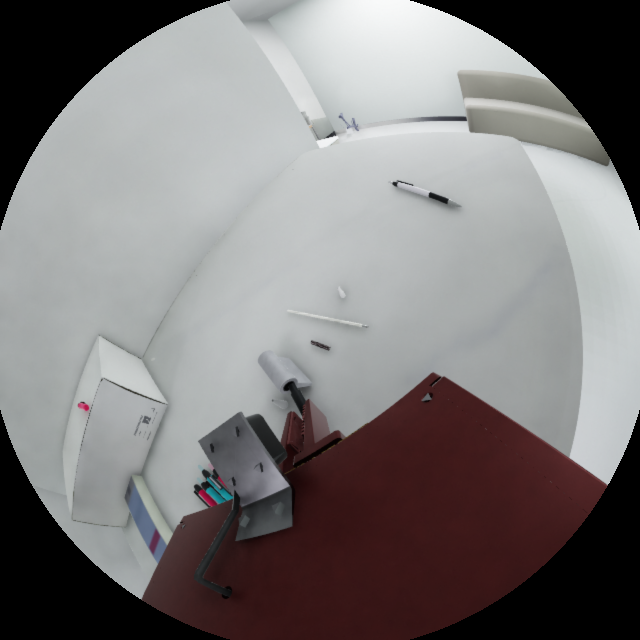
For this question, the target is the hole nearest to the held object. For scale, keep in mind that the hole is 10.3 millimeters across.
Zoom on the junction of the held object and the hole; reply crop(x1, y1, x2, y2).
crop(250, 360, 350, 460)
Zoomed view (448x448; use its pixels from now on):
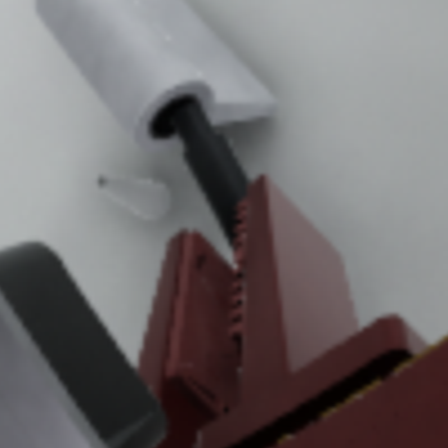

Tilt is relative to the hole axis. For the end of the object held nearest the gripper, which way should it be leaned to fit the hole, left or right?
right

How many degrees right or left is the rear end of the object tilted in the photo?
10.4° left.
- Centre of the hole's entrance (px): (174, 117)
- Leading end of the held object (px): (187, 115)
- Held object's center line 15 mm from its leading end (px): (218, 173)
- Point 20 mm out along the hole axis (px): (232, 185)
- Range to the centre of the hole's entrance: 20.6 cm
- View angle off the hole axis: 57.1°
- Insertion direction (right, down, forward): [-0.62, -0.48, 0.63]
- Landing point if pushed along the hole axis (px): (183, 111)
